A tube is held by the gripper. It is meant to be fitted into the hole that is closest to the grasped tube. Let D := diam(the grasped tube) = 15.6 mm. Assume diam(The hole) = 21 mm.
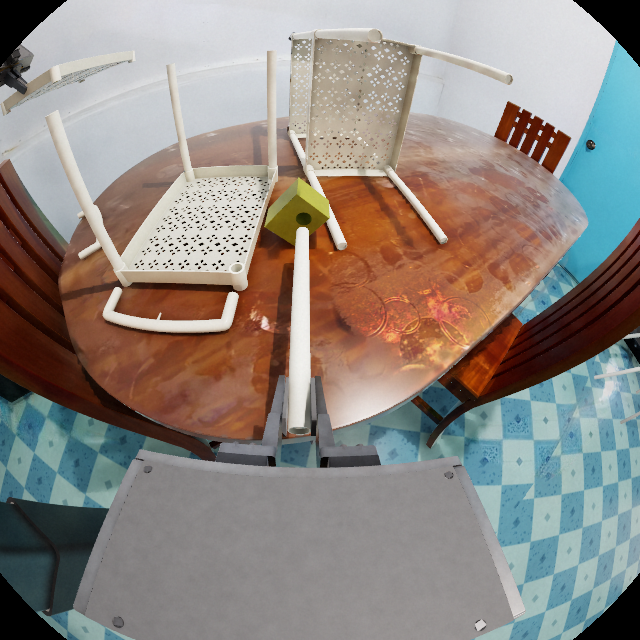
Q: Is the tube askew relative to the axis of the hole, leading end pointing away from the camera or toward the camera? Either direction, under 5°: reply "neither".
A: away
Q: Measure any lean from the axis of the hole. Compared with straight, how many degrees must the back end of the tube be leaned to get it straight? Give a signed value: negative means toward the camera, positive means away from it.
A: +8°
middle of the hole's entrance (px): (303, 218)
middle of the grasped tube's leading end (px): (302, 232)
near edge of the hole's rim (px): (304, 212)
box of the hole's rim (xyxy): [295, 212, 311, 225]
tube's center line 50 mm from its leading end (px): (301, 254)
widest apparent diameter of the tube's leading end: 13 px
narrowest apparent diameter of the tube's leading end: 11 px
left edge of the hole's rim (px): (295, 218)
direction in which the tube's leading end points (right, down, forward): [-0.03, -0.74, 0.67]
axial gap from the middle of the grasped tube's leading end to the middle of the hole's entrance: 29.1 mm
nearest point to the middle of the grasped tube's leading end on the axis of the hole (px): (303, 232)
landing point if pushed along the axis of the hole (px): (303, 218)
